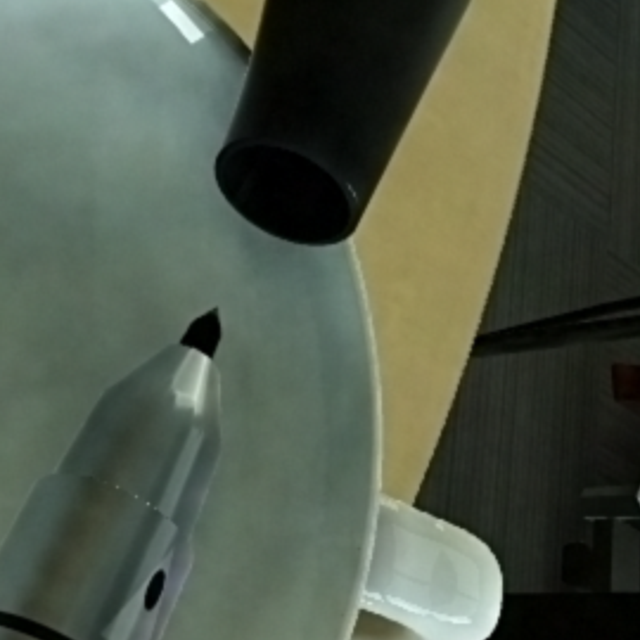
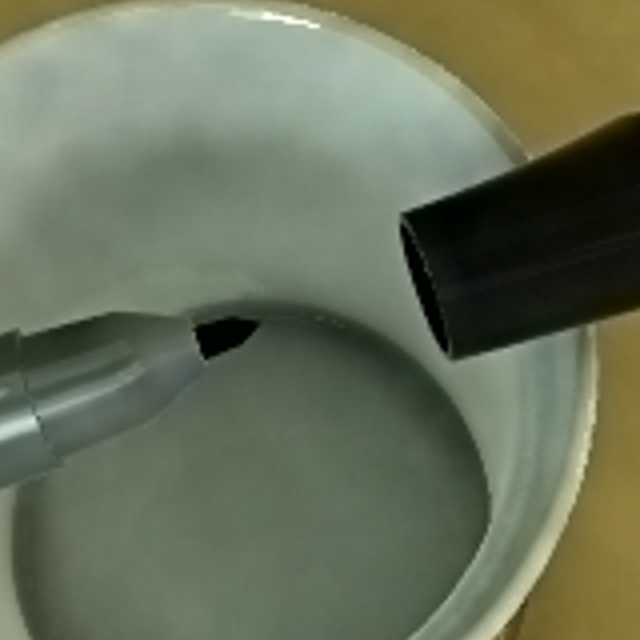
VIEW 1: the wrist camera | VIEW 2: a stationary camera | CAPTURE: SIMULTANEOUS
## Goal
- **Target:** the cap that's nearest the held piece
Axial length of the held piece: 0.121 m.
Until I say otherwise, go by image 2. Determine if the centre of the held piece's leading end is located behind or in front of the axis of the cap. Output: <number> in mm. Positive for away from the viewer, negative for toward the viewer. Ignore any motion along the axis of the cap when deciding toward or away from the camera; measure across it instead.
-0.2
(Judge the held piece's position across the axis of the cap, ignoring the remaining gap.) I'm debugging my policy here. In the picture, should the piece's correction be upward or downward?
Downward
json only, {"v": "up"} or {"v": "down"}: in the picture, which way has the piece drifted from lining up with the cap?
{"v": "up"}
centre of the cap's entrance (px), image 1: (286, 193)
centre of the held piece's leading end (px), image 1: (218, 305)
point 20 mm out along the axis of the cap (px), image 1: (207, 345)
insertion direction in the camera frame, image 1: [0.39, -0.66, 0.64]
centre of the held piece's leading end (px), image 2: (263, 321)
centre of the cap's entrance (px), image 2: (425, 288)
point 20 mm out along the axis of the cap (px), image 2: (237, 348)
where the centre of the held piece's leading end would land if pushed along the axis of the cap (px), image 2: (419, 271)
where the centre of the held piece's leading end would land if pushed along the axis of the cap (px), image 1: (283, 181)
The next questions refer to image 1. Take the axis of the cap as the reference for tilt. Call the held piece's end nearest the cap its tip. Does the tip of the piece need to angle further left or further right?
Further right
